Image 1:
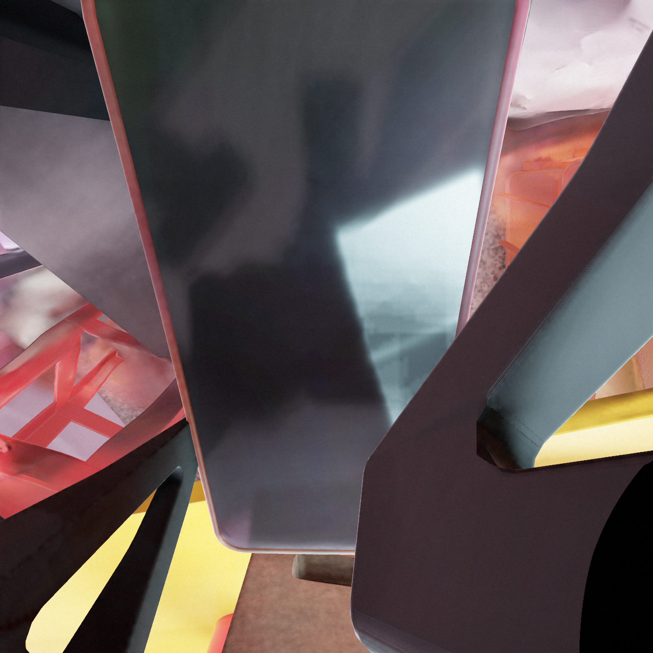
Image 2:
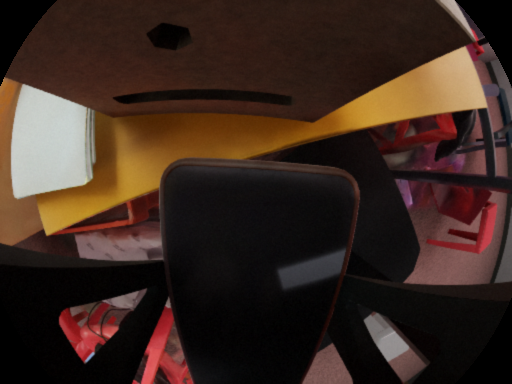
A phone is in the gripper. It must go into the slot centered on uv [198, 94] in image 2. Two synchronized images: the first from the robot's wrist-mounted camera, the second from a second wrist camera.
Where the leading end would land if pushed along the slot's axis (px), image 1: (320, 583)
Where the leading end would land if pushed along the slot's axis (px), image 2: (267, 92)
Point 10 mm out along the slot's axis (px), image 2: (195, 117)
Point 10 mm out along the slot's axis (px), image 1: (387, 562)
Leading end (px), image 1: (319, 545)
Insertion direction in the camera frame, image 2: [0.06, -0.99, -0.11]
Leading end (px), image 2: (263, 160)
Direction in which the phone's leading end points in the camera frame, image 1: [0.01, 0.90, 0.43]
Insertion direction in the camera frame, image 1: [0.01, 0.90, 0.44]
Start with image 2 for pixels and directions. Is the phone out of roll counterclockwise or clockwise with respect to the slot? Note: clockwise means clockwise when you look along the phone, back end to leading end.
Counterclockwise
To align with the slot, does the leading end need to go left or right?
Left
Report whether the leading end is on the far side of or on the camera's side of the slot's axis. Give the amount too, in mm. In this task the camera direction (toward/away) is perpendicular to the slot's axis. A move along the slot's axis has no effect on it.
Camera's side, 7.8 mm
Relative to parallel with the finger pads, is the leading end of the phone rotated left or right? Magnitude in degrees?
Left, 1°
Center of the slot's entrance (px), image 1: (386, 575)
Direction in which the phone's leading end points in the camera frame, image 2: [0.07, -0.99, -0.12]
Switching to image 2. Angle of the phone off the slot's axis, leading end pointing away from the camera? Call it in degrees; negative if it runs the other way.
-1
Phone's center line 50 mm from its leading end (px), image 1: (317, 448)
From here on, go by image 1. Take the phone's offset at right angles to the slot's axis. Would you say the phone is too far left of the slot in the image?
Yes
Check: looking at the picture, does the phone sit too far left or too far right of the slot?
Too far left
